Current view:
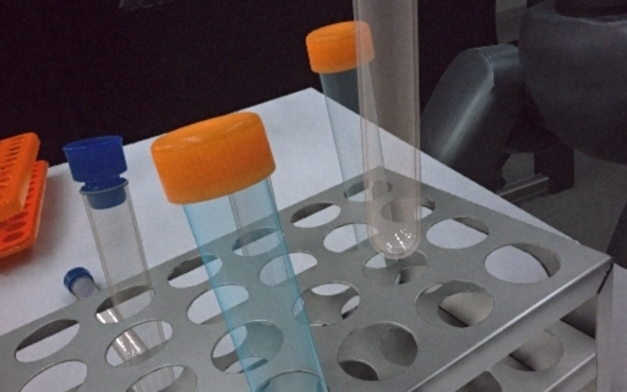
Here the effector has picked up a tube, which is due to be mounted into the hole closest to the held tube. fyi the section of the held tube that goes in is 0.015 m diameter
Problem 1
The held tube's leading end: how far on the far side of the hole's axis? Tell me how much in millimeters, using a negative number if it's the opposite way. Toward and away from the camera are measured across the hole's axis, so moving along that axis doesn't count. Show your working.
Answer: Bottom at [395, 256], hole at [395, 265]
Gap along the axis ≈ 2.7 mm
Pushed straight in, it lands at [396, 264]
Its miss has a component of 1.1 px away from the camera
Scale that way ≈ 2.0 px/mm
Offset = 1.1 / 2.0 = 0.6 mm
Answer: 0.6

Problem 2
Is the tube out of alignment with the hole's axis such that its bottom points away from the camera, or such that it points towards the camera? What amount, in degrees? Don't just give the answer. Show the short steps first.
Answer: If it were straight, the tube would be seen about 57° from end-on
It's seen about 62° from end-on
Its tail end leans 62 - 57 = 5° away from the camera, so its bottom points towards the camera
Answer: towards, 5°

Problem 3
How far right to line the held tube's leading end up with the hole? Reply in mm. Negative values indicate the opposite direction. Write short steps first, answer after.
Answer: Bottom at [395, 256], hole at [395, 265]
Gap along the axis ≈ 2.7 mm
Pushed straight in, it lands at [396, 264]
Its miss has a component of 1.5 px right
Scale that way ≈ 3.56 px/mm
Offset = 1.5 / 3.56 = 0.4 mm
Answer: -0.4
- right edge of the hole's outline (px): [428, 260]
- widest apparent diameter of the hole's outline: 65 px
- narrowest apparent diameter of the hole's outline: 37 px
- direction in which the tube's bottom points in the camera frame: [0.09, 0.93, 0.35]
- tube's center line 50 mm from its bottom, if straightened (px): [366, 82]
